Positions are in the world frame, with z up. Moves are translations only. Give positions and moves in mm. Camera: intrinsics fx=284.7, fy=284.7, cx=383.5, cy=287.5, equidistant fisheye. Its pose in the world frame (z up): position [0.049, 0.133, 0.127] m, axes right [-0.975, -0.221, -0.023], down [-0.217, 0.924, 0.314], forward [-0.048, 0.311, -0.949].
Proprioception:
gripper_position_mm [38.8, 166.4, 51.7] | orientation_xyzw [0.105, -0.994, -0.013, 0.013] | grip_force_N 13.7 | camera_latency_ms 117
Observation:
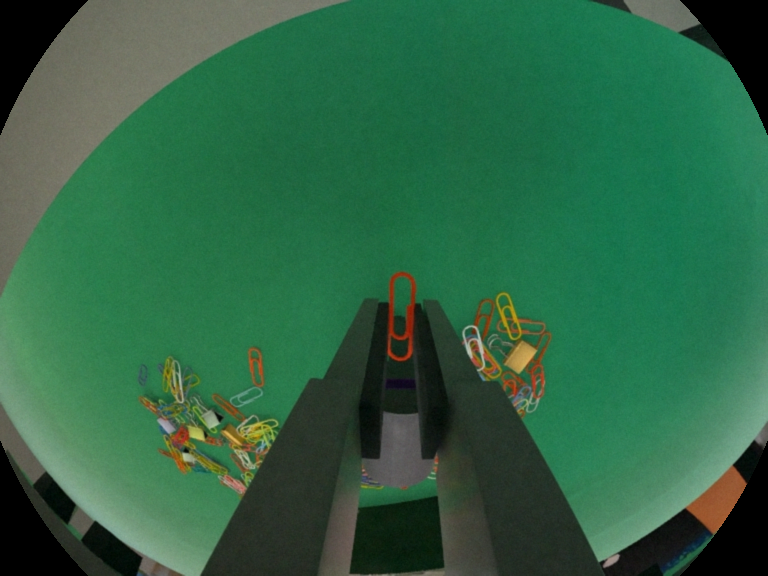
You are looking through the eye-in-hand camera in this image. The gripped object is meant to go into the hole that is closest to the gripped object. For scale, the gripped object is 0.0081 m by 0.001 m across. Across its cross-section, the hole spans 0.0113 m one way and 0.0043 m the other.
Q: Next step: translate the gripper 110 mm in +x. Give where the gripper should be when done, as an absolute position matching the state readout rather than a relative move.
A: [148.8, 166.4, 51.7]
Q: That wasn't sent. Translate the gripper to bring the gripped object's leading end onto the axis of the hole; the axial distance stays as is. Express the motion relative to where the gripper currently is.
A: [-1.5, -0.3, 0.2]
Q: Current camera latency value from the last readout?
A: 117 ms
